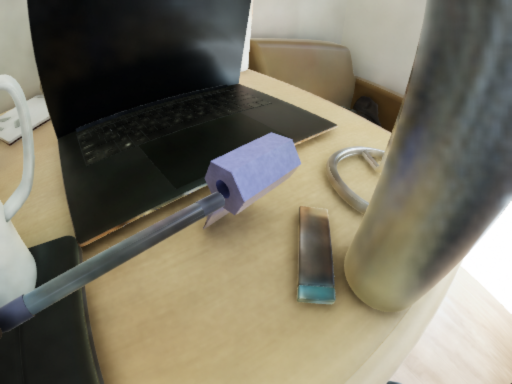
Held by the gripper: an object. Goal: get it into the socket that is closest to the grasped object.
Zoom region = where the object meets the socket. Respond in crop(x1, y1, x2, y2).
crop(140, 130, 250, 240)
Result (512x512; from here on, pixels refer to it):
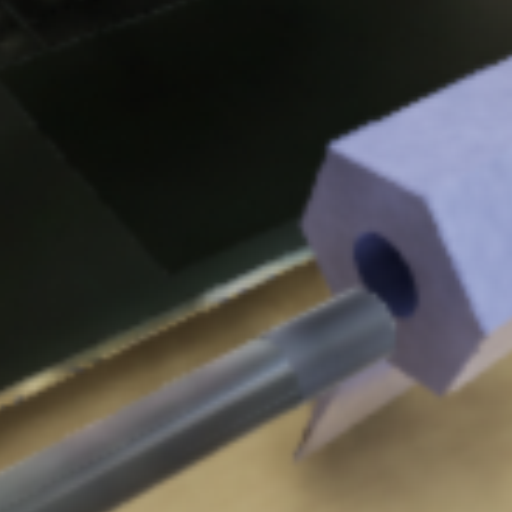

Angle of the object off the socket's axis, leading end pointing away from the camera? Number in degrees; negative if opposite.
5

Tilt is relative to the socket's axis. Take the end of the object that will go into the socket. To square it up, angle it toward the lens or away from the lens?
Toward the lens

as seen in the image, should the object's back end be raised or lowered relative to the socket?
it should be lowered.

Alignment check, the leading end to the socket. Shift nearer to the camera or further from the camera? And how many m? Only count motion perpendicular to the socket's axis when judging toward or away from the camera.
further, 0.0048 m

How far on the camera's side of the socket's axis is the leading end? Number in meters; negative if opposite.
0.0048

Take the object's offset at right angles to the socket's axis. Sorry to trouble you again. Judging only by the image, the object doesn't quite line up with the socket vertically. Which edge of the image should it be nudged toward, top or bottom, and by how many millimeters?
Top, 4.0 mm

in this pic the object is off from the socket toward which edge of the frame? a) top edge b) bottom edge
b
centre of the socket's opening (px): x=385, y=275
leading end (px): x=375, y=319
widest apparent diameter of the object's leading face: 77 px
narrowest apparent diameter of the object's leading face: 42 px
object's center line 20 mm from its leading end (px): x=240, y=392
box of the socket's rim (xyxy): [353, 231, 418, 318]

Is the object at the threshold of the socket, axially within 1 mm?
no
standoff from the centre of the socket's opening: 0.0070 m
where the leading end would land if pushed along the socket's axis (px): x=418, y=293
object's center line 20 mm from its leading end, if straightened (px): x=240, y=403
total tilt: 6 deg
